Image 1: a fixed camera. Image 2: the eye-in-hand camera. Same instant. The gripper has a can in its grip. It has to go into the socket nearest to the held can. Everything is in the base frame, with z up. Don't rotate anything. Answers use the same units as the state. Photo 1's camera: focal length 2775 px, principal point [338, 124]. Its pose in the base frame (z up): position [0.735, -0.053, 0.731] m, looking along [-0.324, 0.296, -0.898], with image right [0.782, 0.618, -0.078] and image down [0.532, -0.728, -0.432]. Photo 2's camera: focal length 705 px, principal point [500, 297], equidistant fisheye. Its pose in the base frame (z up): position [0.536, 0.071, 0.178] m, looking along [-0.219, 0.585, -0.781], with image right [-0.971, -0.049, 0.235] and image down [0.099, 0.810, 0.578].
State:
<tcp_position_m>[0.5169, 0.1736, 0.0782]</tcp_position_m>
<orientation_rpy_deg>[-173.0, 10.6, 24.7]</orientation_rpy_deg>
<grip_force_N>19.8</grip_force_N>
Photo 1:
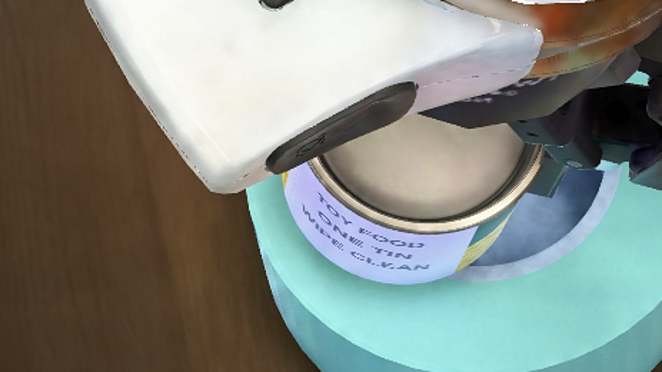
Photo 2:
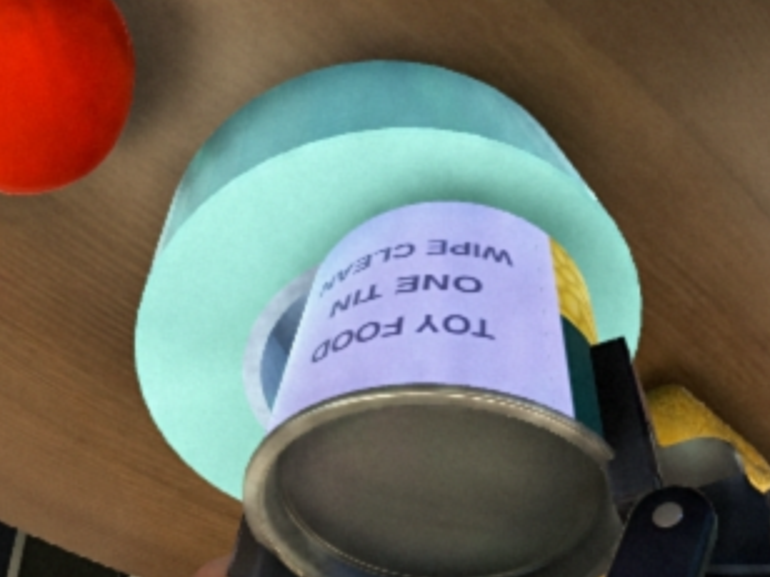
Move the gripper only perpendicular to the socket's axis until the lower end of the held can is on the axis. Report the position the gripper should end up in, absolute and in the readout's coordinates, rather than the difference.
[0.5287, 0.1938, 0.0782]
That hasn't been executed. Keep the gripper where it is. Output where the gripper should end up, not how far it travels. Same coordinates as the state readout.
[0.5169, 0.1736, 0.0782]
